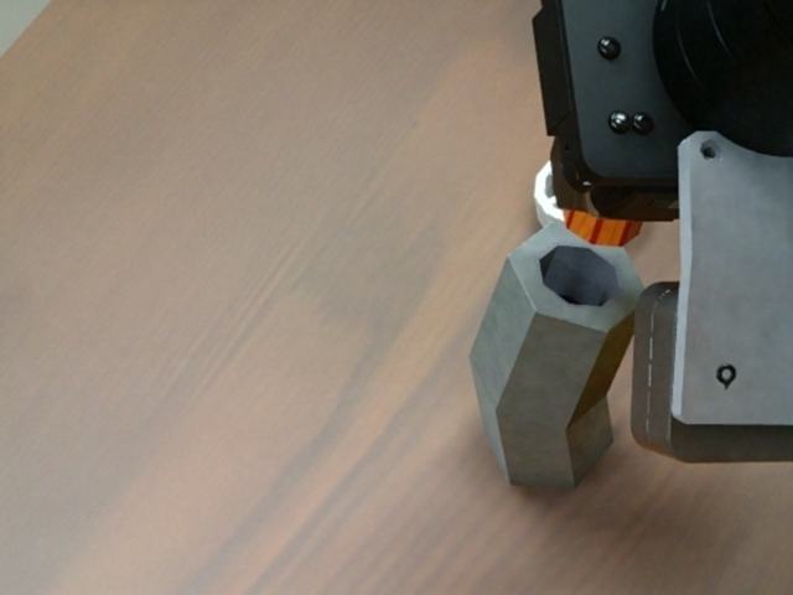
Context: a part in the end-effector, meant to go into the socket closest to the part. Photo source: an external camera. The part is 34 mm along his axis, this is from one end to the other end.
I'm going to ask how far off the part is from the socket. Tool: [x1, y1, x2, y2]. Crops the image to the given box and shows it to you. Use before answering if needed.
[520, 170, 710, 360]
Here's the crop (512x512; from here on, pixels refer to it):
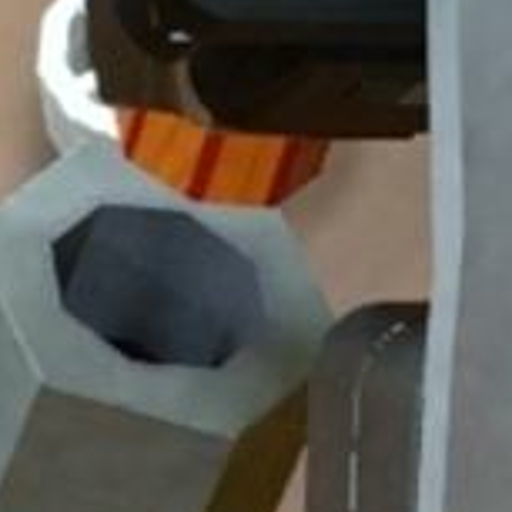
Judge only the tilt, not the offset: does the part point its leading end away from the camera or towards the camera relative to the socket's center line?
Towards
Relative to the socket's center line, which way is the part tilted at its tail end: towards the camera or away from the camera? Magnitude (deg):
Away, 6°
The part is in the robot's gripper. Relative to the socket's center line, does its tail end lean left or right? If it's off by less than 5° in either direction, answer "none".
none
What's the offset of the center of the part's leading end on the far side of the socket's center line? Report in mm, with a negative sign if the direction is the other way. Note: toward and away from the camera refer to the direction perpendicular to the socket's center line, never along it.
1.9
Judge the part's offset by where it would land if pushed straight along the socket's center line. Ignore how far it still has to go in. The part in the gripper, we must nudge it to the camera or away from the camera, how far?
To the camera, 1.9 mm.
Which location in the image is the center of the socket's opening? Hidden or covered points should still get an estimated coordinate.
(159, 285)
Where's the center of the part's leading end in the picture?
(213, 141)
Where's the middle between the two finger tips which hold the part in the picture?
(219, 37)
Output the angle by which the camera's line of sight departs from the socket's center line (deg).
47°
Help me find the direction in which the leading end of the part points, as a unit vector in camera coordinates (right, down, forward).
[-0.22, 0.75, 0.63]
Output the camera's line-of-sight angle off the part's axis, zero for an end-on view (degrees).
54°
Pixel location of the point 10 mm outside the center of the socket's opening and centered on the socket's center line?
(186, 220)
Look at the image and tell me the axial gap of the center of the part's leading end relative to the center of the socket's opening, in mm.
19.9 mm
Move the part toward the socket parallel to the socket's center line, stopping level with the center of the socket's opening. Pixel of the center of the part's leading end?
(159, 271)
